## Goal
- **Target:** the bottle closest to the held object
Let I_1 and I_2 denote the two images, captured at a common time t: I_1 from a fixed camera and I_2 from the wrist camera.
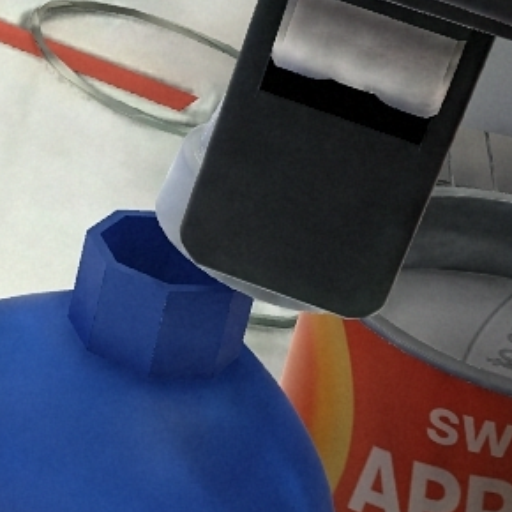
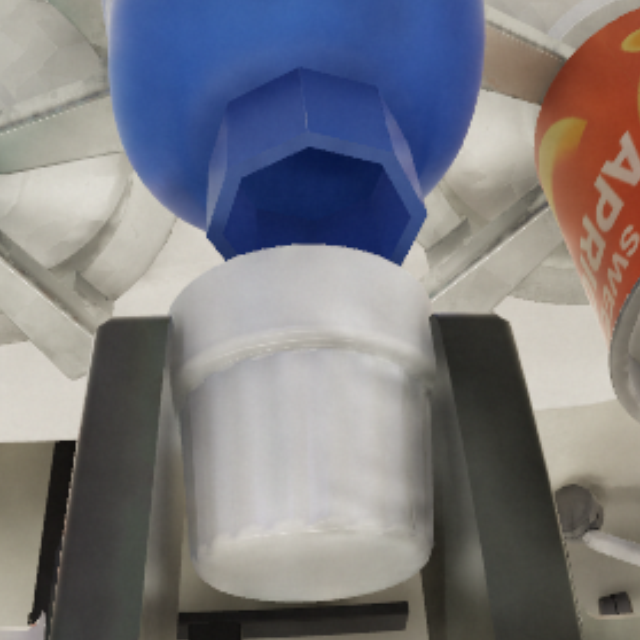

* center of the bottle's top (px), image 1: [174, 249]
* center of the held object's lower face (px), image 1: [257, 248]
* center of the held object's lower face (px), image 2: [299, 326]
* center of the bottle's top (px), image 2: [317, 226]
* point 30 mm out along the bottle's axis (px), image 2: [348, 519]
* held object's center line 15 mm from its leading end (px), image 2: [307, 474]
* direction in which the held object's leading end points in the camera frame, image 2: [0.01, -0.82, 0.57]
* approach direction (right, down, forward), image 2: [0.02, -0.71, 0.71]
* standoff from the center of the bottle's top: 3.6 mm
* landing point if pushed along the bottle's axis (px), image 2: [297, 299]
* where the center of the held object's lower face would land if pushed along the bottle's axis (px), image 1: [250, 276]

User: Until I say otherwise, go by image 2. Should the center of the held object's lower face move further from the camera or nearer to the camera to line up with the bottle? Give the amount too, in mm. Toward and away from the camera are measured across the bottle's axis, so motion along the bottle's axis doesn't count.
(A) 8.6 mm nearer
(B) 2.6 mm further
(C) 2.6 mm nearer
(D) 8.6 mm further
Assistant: A

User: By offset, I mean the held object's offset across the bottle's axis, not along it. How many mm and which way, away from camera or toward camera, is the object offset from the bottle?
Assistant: 8.6 mm away from the camera.

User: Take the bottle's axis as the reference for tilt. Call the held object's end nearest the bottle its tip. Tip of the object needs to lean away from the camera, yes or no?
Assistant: Yes

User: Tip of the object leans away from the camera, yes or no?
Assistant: No

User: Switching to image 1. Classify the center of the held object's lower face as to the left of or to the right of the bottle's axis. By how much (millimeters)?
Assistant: 8.8 mm right

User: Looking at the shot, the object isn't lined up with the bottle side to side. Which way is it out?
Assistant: Right

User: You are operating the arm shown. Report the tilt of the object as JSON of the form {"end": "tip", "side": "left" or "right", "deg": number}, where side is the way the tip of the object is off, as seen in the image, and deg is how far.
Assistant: {"end": "tip", "side": "left", "deg": 10}

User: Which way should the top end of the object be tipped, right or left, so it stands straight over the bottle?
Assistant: It should be tipped left.
